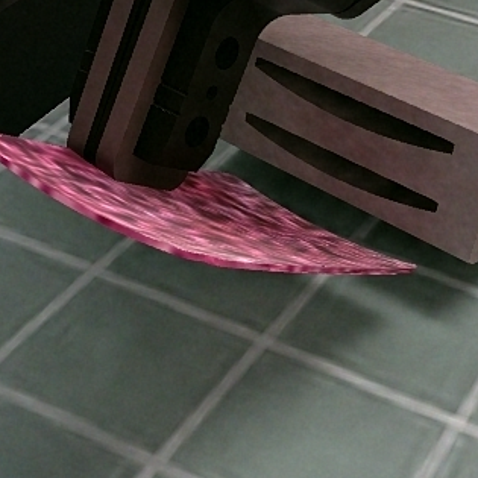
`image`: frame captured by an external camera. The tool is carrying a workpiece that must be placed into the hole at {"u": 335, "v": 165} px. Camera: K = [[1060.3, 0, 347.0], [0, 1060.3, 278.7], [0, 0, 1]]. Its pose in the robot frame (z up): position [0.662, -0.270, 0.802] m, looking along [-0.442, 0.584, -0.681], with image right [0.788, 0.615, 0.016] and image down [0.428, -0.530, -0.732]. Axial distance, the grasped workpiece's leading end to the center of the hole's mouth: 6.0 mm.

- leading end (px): (321,225)
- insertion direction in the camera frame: [0.58, -0.26, 0.77]
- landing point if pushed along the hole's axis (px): (336,219)

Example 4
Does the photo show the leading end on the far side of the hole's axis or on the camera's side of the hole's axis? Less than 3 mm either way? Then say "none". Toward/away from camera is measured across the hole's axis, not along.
far side

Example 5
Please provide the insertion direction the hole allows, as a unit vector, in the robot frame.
[0.00, 0.95, -0.33]

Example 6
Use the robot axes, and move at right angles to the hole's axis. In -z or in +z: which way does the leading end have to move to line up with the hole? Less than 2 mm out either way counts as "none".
+z

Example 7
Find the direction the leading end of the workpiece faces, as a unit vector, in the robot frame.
[-0.04, 0.79, -0.61]

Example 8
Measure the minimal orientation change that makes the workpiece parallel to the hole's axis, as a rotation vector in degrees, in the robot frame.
[18, -1, -2]

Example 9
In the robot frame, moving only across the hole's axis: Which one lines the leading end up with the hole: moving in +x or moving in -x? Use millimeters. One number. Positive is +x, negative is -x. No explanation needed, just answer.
-3.7

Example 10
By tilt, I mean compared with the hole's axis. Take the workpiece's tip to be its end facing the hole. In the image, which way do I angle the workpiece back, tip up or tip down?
Tip up

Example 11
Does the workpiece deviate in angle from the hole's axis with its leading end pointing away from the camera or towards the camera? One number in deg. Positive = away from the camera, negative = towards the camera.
14

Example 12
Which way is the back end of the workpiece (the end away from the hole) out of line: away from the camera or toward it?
Toward it
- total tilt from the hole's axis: 19 degrees
